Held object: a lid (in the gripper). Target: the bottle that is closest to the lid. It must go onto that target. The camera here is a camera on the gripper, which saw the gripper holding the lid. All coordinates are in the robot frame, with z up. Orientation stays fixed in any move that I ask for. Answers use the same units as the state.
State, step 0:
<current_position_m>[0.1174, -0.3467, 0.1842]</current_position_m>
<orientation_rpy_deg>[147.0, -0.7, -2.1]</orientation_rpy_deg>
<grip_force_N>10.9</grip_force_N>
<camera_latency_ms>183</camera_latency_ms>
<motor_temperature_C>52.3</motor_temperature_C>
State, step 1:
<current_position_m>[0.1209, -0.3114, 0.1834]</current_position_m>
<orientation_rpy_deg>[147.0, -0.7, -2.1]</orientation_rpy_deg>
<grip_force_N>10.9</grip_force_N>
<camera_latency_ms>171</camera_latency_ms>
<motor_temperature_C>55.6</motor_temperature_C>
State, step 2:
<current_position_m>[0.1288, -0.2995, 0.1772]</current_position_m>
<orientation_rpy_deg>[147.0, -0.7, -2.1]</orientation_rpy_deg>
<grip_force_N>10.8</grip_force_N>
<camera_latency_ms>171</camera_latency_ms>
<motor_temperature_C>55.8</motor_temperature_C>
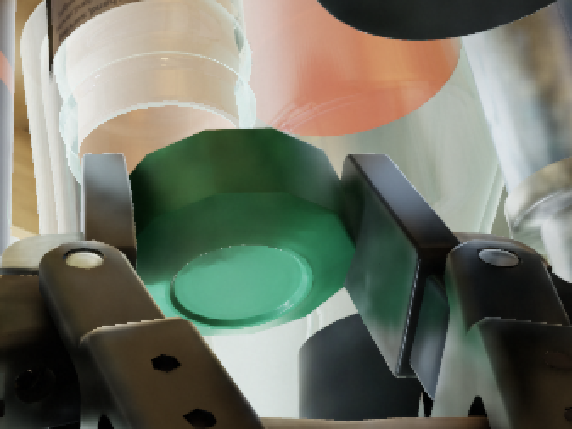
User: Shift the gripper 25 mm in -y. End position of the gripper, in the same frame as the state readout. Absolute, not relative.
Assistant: [0.1288, -0.3245, 0.1772]
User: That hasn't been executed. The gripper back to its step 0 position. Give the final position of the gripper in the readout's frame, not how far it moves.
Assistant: [0.1174, -0.3467, 0.1842]
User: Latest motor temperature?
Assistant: 55.8 C
